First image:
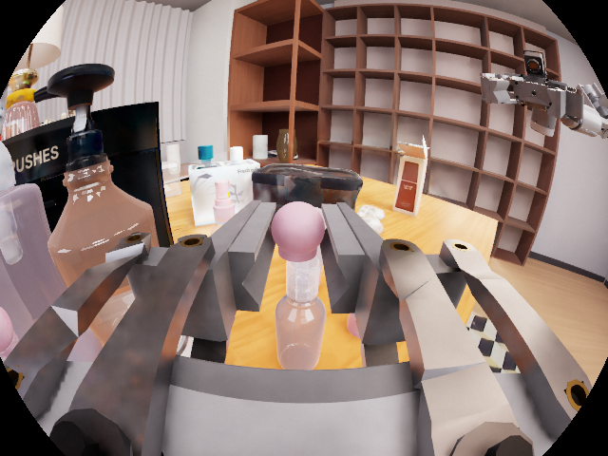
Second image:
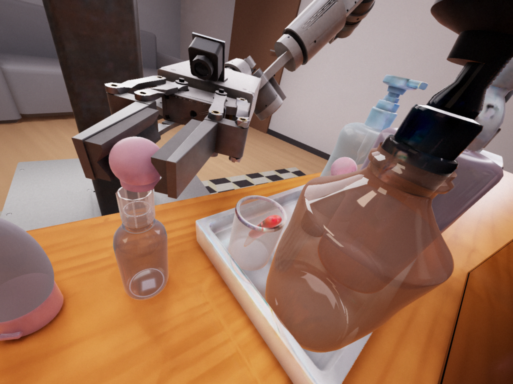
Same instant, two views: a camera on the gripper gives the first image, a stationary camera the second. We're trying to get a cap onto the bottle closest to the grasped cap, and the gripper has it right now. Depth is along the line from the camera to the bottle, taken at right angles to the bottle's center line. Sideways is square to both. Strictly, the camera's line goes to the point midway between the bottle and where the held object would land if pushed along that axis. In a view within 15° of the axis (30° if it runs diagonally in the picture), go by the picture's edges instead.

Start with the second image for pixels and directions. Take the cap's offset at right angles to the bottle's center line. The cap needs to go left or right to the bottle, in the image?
Left
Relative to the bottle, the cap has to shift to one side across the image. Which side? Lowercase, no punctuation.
left
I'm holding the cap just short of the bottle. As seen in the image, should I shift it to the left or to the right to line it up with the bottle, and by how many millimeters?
To the left, 3.5 mm
